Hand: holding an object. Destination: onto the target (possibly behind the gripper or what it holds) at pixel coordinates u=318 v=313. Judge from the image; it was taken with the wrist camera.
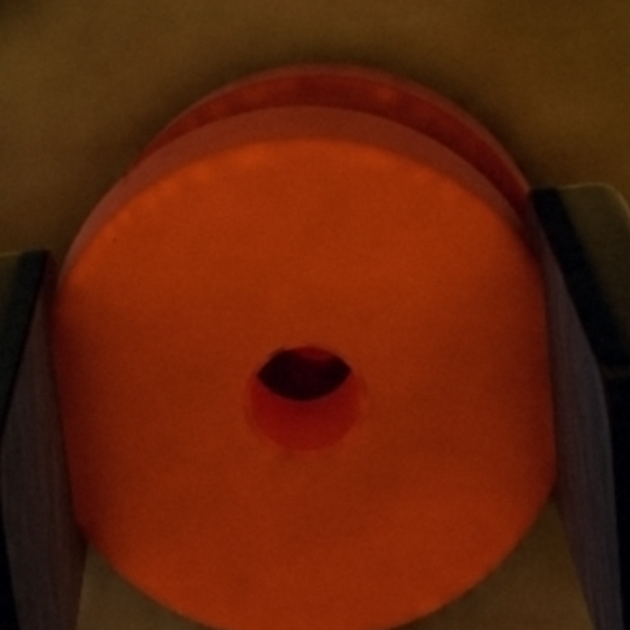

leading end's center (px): (302, 349)
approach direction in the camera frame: [0.09, -0.13, 0.99]
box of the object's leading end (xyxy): [48, 102, 556, 581]
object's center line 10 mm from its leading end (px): (306, 402)
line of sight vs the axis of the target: 13°
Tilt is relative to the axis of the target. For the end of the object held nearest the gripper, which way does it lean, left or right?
right
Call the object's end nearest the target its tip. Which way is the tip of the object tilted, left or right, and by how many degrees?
Left, 5 degrees
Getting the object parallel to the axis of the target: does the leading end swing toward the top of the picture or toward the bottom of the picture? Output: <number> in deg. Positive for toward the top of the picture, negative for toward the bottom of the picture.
-7
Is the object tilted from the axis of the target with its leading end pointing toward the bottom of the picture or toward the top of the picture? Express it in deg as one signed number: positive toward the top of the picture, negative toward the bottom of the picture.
7
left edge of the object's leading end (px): (48, 352)
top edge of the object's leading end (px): (303, 102)
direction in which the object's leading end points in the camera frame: [-0.01, -0.25, 0.97]
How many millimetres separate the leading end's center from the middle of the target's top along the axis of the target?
Can't tell exactly from nearly end-on: roughly 2 to 20 mm. A side view would settle it.
